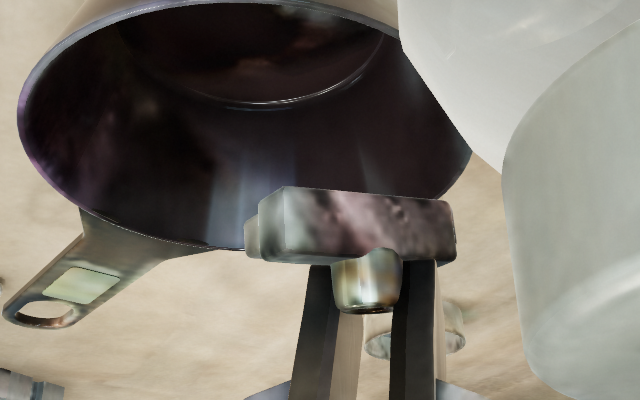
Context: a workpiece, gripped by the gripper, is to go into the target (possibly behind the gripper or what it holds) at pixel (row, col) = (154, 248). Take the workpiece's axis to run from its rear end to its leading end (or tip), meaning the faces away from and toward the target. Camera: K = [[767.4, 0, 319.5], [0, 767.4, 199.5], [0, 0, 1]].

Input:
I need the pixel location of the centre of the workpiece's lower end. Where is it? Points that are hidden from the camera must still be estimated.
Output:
(342, 209)

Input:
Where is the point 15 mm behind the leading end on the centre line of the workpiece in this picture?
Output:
(349, 286)

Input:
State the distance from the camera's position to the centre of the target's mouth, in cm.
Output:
15.6 cm

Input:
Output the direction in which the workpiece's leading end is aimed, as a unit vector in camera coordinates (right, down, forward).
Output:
[-0.08, -0.96, 0.27]

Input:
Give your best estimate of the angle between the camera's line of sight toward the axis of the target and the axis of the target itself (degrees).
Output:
57.6

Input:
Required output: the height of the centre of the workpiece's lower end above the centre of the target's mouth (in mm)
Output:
13.1

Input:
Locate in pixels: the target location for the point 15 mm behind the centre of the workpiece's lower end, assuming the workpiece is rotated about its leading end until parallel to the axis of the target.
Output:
(345, 281)

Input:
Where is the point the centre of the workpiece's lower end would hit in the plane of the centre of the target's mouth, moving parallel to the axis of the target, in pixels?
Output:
(340, 152)

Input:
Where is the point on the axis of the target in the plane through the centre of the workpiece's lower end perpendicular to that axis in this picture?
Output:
(246, 212)

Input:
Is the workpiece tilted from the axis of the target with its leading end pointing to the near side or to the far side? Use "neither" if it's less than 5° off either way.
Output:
Near side

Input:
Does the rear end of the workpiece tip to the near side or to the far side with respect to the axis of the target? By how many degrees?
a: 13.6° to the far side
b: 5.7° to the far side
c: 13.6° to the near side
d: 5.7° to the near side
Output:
a

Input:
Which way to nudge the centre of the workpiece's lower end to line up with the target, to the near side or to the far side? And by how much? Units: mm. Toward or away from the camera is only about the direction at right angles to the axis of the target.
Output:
0.9 mm to the far side

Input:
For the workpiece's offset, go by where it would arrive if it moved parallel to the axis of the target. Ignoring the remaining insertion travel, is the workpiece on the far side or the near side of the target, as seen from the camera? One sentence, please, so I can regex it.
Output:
It is on the near side.

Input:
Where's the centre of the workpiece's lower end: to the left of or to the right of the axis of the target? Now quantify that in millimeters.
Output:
18.7 mm right

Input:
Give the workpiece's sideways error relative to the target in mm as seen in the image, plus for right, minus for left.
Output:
+18.7 mm

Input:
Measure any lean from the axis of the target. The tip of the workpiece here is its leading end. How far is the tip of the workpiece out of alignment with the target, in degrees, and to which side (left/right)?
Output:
3.9 degrees, left

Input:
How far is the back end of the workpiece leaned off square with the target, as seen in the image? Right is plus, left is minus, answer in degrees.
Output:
3.9°
